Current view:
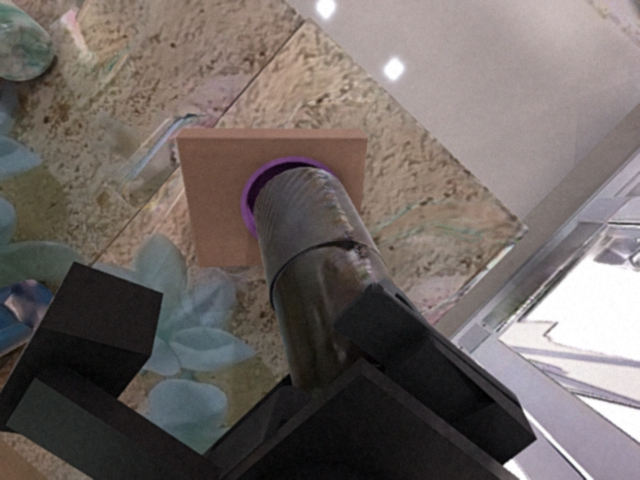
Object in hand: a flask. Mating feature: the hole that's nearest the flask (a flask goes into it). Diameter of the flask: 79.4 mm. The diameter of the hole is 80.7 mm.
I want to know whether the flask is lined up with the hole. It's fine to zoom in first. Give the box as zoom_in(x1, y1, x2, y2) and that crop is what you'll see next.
zoom_in(130, 130, 430, 430)
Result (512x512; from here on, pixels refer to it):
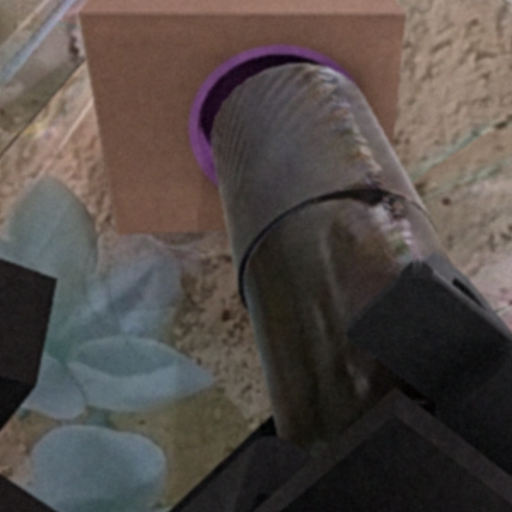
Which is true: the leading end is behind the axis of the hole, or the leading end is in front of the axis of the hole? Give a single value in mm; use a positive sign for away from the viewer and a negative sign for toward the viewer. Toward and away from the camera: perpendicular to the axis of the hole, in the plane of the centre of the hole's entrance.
-0.1
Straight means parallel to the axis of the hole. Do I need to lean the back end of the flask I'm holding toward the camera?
Yes.
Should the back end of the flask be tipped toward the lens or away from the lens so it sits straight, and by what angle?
Toward the lens, 7°
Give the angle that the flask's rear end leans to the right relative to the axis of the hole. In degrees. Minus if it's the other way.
+6
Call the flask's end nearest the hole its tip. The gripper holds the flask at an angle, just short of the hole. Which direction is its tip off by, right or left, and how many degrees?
Left, 6 degrees
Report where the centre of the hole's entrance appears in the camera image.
(280, 132)
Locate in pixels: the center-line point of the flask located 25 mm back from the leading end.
(303, 166)
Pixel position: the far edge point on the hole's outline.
(290, 199)
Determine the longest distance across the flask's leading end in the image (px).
163 px
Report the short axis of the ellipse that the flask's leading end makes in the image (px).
134 px
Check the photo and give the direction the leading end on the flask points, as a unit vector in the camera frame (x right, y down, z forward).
[-0.23, -0.59, 0.77]
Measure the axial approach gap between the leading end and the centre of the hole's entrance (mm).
7.9 mm
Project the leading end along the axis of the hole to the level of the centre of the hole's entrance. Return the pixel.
(292, 130)
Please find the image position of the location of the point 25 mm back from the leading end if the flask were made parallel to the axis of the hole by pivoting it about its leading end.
(297, 162)
